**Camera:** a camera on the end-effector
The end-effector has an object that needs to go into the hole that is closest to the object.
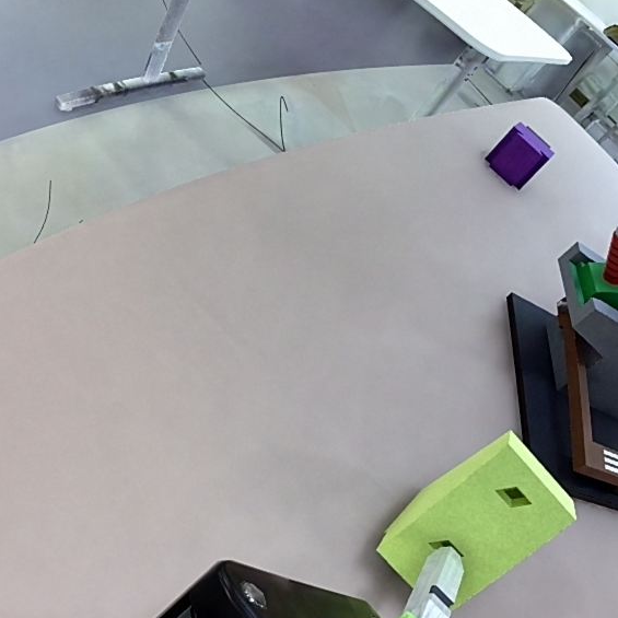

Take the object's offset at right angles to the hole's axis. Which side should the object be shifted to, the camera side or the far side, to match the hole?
The far side, 2.6 mm.
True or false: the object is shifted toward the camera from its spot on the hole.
True
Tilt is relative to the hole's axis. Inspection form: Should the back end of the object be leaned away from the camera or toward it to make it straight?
The back end should be leaned 3° toward the camera.
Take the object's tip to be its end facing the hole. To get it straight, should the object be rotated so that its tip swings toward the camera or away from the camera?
Away from the camera
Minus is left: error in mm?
2.2 mm
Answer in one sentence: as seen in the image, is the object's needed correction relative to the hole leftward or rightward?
Its needed correction is leftward.
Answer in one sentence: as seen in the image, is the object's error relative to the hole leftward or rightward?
Its error is rightward.
